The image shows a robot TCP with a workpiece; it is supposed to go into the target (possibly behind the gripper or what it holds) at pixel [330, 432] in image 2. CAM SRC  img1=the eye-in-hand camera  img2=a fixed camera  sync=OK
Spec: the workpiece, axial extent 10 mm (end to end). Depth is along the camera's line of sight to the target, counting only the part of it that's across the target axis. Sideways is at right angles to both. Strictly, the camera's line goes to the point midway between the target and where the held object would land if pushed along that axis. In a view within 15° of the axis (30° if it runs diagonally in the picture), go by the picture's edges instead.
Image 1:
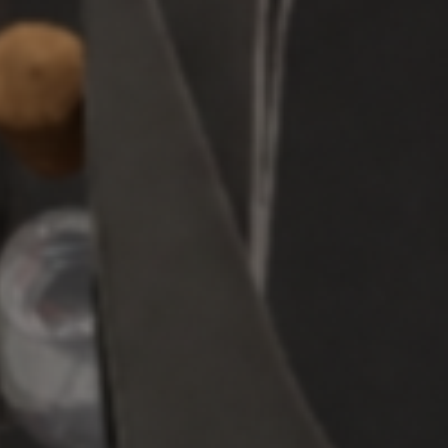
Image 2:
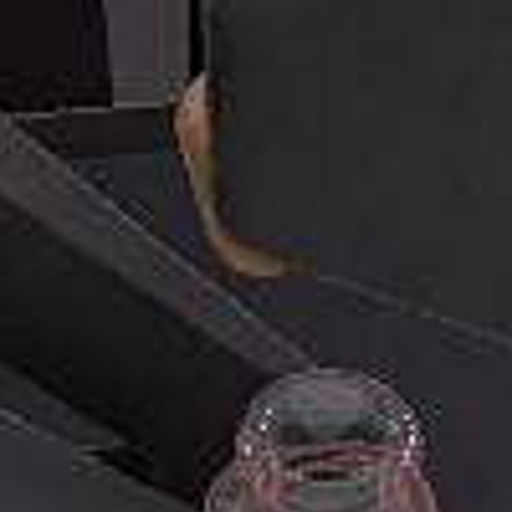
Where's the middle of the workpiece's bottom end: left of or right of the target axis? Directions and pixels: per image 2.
left

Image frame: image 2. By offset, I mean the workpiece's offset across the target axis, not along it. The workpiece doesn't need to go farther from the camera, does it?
No, it doesn't.
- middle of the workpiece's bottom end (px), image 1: (60, 147)
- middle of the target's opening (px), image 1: (64, 271)
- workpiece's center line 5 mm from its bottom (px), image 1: (43, 111)
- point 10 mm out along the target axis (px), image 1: (33, 210)
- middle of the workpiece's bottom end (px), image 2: (263, 246)
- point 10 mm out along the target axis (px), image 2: (327, 307)
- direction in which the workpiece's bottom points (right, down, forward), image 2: [-0.03, 0.53, 0.85]
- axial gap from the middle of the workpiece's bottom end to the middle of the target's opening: 13 mm
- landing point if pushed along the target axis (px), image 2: (270, 406)
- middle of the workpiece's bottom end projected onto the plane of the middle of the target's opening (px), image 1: (96, 228)
